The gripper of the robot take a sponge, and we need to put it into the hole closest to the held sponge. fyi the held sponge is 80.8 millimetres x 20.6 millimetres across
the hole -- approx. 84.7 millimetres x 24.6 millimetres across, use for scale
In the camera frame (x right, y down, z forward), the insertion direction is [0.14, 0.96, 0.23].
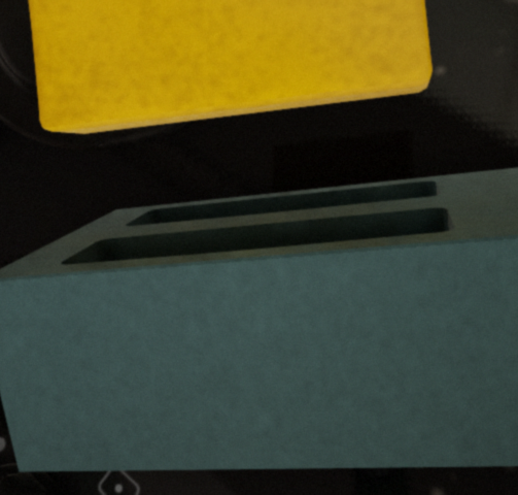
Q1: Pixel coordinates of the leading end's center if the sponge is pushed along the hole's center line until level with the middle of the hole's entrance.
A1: [251, 238]

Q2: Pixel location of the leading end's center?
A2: [233, 112]

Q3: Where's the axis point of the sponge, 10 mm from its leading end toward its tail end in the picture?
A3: [228, 63]

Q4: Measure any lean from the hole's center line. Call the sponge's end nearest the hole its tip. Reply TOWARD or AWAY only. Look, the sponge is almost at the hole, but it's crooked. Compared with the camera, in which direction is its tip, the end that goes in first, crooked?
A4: TOWARD

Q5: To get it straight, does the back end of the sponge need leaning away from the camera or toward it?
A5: Toward the camera

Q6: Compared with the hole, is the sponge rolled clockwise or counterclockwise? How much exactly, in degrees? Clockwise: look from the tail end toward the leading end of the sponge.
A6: 0 degrees

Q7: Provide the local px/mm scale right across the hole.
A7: 4.5

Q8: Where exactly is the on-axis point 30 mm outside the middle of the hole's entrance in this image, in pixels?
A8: [234, 99]

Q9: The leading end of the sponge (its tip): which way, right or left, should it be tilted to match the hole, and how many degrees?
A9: Right, 2°

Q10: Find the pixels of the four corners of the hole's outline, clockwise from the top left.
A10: [54, 266], [100, 239], [446, 206], [456, 231]

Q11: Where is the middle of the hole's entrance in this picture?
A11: [253, 236]
